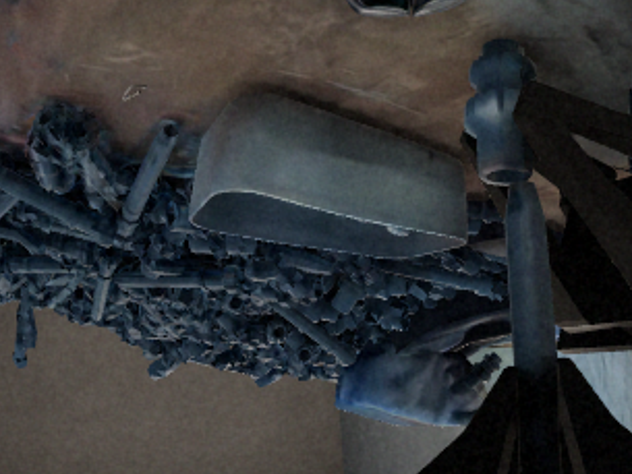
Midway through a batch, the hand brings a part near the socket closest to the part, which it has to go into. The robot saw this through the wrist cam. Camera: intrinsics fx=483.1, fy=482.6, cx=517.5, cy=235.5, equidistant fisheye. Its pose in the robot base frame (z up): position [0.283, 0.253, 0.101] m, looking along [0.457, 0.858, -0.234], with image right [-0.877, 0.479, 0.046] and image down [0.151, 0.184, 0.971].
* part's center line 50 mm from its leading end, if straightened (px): (531, 382)
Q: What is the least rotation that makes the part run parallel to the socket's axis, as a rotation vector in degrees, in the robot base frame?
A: [0, 2, 0]
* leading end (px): (521, 185)
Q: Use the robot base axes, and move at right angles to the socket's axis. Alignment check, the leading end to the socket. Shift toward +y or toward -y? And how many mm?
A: +y, 3.3 mm
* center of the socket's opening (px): (505, 176)
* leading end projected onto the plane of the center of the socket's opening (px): (520, 167)
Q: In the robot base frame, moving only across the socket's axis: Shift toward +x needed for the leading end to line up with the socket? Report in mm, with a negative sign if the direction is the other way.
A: +6.5
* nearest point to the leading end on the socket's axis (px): (506, 193)
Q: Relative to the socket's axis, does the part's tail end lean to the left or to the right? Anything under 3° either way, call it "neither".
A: neither
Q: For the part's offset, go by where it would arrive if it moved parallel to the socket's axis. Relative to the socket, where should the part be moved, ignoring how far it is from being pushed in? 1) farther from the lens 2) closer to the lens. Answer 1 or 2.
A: 1
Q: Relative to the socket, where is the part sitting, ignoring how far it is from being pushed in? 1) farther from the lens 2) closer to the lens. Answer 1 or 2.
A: 2
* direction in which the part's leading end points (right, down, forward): [-0.07, -0.97, 0.25]
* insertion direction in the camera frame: [-0.05, -0.97, 0.23]
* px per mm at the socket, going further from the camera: 1.3
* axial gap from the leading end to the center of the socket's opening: 5.0 mm
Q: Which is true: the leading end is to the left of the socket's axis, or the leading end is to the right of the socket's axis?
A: right
